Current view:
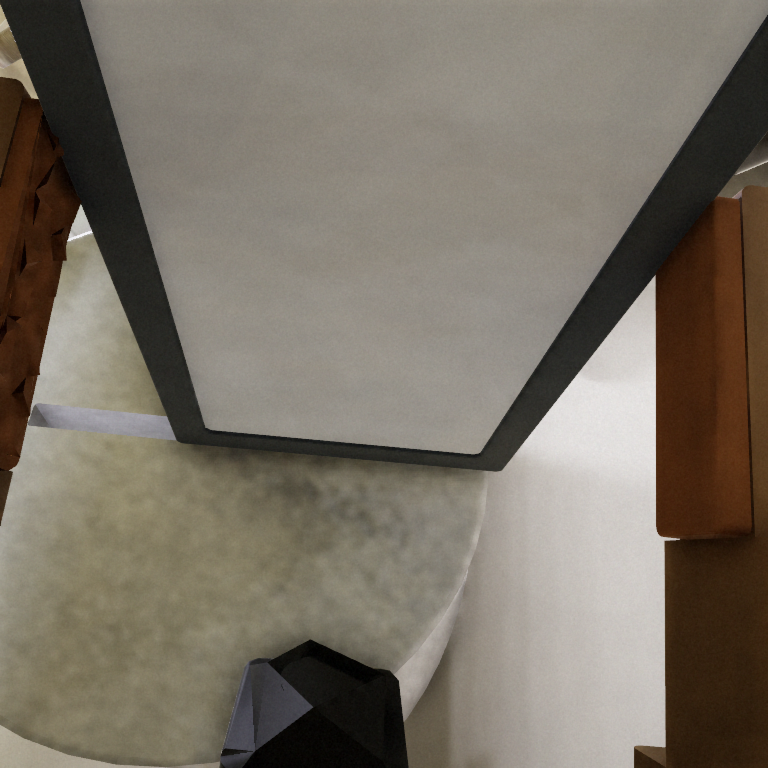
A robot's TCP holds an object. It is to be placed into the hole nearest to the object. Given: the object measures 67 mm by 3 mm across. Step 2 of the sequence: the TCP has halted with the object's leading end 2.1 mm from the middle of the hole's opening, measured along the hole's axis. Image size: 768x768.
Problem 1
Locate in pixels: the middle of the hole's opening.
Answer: [205, 431]
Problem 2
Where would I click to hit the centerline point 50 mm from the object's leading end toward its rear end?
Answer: [364, 322]
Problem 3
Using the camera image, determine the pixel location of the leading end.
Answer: [342, 451]
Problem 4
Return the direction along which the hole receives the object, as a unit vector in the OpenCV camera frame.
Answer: [-0.15, 0.48, 0.87]
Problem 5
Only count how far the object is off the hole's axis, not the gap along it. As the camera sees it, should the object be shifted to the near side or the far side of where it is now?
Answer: the far side
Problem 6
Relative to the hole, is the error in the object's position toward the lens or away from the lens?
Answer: Toward the lens
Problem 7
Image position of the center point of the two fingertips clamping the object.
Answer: [389, 177]
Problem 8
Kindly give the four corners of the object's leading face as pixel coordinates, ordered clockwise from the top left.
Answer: [179, 429], [500, 459], [501, 472], [176, 443]
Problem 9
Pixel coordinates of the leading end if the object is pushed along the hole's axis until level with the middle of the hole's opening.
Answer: [341, 455]
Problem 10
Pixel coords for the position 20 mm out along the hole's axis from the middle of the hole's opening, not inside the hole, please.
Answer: [196, 385]
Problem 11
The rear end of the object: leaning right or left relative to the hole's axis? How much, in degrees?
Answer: left, 2°
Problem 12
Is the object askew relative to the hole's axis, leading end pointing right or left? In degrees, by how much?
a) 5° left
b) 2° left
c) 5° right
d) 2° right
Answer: d
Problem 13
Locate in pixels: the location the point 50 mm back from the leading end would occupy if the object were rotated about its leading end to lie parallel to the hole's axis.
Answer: [375, 314]
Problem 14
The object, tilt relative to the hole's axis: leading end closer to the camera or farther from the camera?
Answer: farther
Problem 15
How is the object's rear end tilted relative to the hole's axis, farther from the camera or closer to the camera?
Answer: closer
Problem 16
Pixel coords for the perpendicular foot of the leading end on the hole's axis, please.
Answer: [204, 427]
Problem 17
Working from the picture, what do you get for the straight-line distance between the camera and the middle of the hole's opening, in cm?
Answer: 14.6 cm
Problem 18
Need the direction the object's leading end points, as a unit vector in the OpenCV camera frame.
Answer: [-0.12, 0.46, 0.88]
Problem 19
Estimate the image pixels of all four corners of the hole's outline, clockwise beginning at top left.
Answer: [34, 402], [371, 437], [369, 459], [27, 425]
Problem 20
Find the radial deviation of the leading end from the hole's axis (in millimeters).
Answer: 28.7 mm
